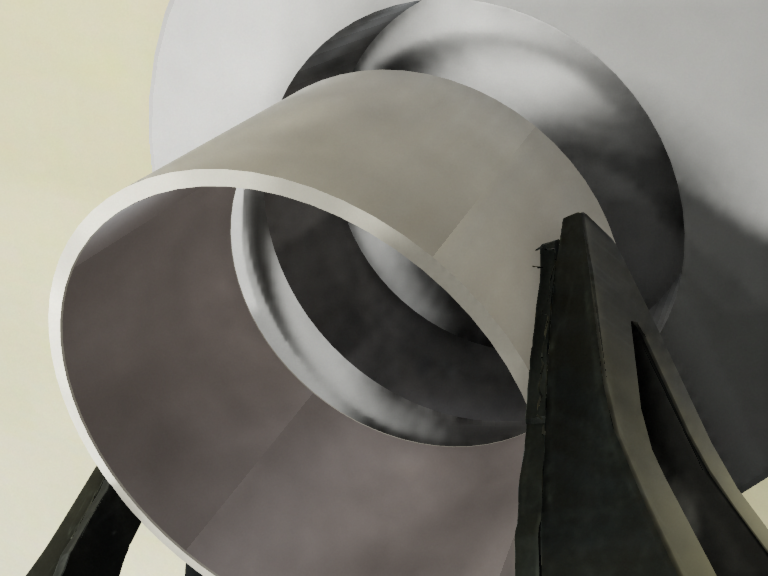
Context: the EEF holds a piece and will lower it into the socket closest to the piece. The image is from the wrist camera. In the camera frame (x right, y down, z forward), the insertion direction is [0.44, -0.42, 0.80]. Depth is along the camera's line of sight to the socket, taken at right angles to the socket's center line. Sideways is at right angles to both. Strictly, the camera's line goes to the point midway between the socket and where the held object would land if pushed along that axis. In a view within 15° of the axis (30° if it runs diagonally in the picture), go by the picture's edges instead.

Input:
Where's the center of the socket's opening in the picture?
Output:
[449, 232]
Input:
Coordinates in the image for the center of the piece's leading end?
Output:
[404, 283]
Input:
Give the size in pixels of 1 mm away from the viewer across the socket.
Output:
4.7
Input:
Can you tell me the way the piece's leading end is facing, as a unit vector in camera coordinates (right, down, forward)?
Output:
[0.39, -0.46, 0.80]
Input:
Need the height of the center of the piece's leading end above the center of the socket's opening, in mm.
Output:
3.7
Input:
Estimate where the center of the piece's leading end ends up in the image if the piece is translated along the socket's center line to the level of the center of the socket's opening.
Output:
[412, 275]
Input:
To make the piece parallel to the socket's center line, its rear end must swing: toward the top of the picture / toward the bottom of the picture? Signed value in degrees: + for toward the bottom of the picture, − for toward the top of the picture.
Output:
-4
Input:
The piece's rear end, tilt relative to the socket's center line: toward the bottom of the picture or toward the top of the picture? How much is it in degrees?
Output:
4 degrees down
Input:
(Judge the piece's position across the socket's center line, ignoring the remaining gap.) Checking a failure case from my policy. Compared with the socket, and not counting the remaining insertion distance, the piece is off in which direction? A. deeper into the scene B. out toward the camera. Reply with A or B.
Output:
A
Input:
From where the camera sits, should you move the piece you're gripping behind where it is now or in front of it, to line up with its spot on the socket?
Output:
In front
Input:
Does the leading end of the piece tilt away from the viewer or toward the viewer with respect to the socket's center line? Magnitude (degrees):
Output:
0 degrees
